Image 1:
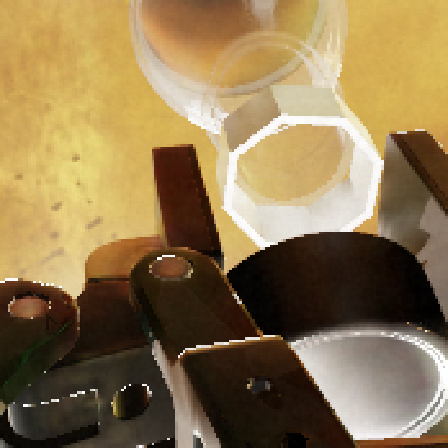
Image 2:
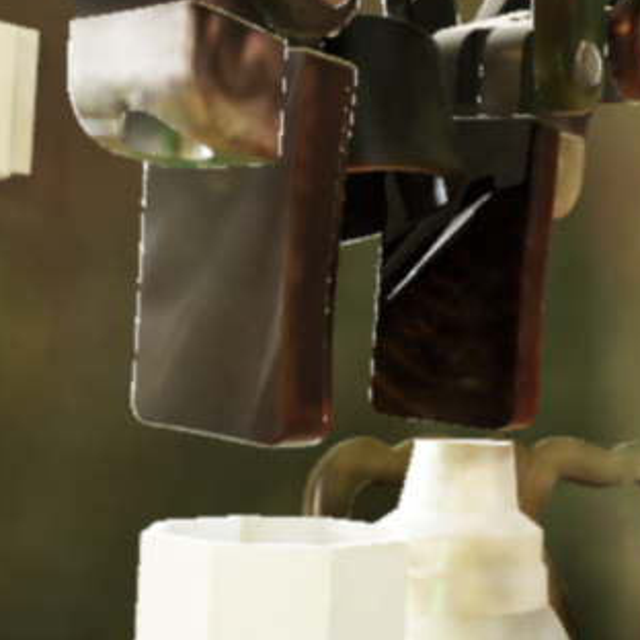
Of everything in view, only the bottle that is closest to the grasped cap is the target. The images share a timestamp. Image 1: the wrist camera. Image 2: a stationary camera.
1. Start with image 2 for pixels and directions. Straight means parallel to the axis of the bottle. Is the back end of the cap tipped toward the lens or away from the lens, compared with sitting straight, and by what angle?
Away from the lens, 7.3°
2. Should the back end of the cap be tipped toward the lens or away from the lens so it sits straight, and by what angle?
Toward the lens, 7.3°
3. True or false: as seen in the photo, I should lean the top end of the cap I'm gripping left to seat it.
False
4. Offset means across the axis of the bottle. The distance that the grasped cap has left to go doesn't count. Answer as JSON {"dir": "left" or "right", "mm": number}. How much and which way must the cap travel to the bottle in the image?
{"dir": "left", "mm": 2}
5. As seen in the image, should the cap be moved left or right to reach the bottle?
Left
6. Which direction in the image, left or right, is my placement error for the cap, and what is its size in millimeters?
Right, 2 mm
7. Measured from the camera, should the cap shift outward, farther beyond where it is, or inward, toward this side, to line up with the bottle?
Inward
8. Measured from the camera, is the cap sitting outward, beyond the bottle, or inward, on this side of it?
Outward
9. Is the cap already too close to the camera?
No
